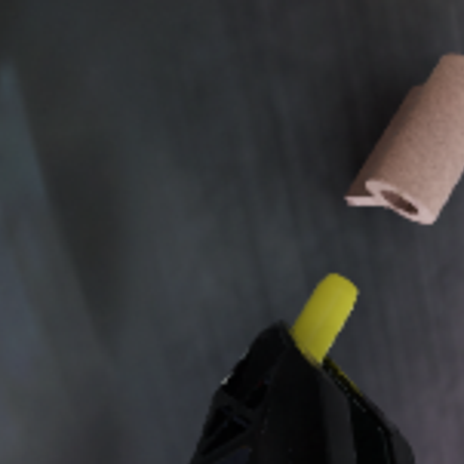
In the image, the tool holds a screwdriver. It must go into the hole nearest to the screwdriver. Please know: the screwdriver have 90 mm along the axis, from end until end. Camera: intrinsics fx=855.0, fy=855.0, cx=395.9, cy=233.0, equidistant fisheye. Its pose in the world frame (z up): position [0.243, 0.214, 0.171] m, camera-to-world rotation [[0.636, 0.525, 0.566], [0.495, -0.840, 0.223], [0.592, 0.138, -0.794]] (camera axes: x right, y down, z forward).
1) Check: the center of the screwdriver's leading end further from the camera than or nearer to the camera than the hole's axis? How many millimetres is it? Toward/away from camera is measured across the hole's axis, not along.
Hard to tell from this view: probably between 12.0 mm nearer and 0.0 mm. A closer look or another angle would help.
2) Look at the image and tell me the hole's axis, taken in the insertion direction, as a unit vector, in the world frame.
[0.00, 1.00, 0.00]
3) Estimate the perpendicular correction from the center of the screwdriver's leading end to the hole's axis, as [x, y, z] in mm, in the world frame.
[2.6, 0.0, -1.4]
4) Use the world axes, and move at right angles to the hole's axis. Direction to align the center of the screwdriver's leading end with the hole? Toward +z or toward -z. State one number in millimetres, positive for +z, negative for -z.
-1.4
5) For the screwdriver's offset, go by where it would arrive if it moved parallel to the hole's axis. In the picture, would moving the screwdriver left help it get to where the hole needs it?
No
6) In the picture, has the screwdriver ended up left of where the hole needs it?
Yes
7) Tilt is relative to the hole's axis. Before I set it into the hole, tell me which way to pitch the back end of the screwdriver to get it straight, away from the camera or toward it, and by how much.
Away from the camera by 10°
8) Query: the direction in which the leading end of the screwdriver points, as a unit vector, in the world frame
[0.10, 0.99, -0.14]
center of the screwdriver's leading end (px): (343, 283)
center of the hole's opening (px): (399, 202)
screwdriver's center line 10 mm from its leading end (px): (318, 324)
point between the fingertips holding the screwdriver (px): (295, 344)
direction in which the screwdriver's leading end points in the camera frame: [0.47, -0.80, 0.38]
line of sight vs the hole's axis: 75 degrees
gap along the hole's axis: 21.1 mm
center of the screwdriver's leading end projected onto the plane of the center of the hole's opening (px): (395, 196)
